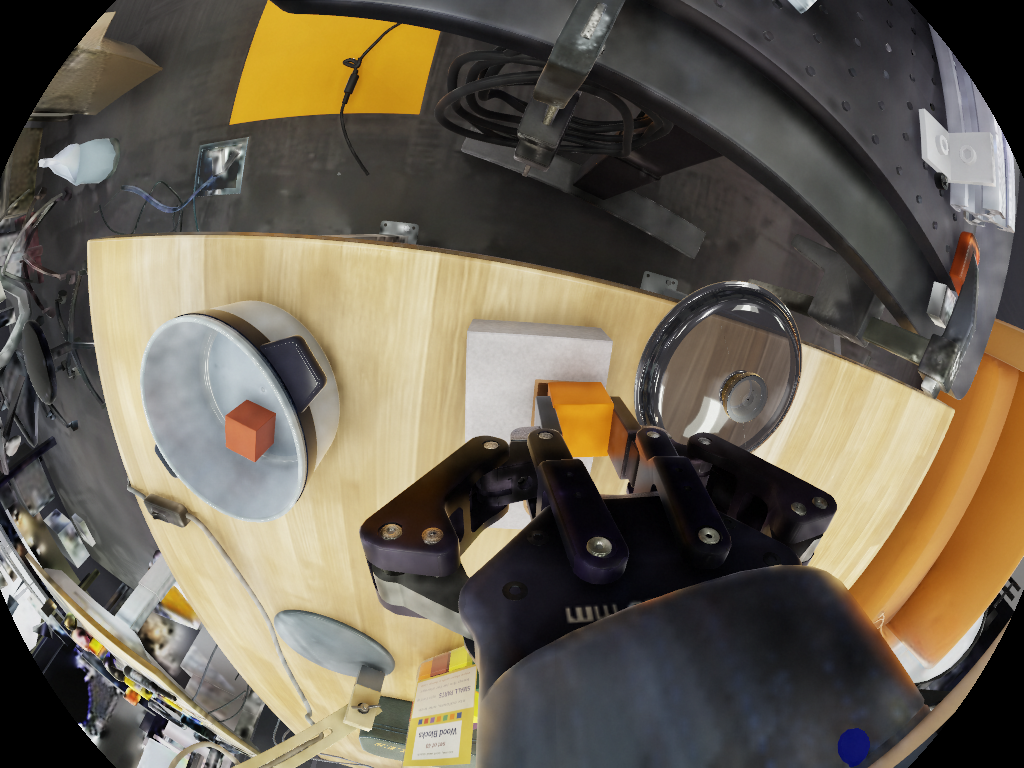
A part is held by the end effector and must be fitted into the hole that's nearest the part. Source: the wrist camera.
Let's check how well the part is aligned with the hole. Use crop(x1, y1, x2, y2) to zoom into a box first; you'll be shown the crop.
crop(500, 330, 650, 480)
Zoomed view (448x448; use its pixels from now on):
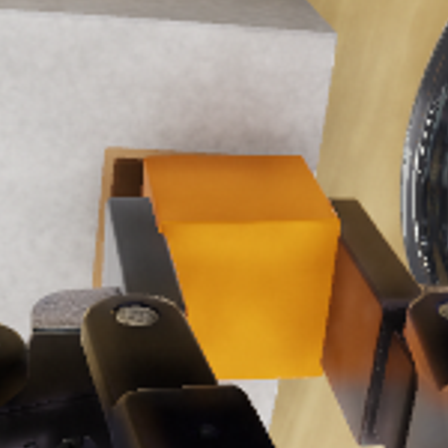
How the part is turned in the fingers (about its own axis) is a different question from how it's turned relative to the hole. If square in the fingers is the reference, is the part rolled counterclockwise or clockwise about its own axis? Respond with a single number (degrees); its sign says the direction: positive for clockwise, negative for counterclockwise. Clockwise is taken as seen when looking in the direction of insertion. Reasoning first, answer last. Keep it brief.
Across its leading end, its midline runs from (141, 230) to (296, 227)
Square in the fingers, that would run from (141, 228) to (296, 229)
So it's rolled about 2° counterclockwise
So: -2
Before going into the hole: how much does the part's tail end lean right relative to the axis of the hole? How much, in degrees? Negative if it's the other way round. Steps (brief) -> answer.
Leading end at (219, 229)
20 mm back along its center line: (239, 285)
If it were straight, that would be at (238, 286)
The difference has a component of 0.6 px right
At about 6.74 px/mm, that's 0.6 / 6.74 = 0.1 mm
Its tail end leans asin(0.1 / 20) = 0° that way
So: 0
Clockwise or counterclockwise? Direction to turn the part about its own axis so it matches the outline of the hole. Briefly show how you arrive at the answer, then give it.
Across its leading end, its midline runs from (141, 230) to (296, 227)
Matched to the hole, that would run from (141, 224) to (295, 232)
So it's rolled about 4° counterclockwise
So: Clockwise
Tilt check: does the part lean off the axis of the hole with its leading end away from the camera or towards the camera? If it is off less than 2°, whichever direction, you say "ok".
ok
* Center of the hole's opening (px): (188, 239)
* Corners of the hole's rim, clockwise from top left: (114, 157), (280, 167), (256, 315), (99, 308)
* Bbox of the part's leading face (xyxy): [138, 153, 302, 300]
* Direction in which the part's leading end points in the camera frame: [0.00, -0.37, 0.93]
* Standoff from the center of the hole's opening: 1.2 mm
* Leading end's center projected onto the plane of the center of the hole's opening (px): (218, 225)
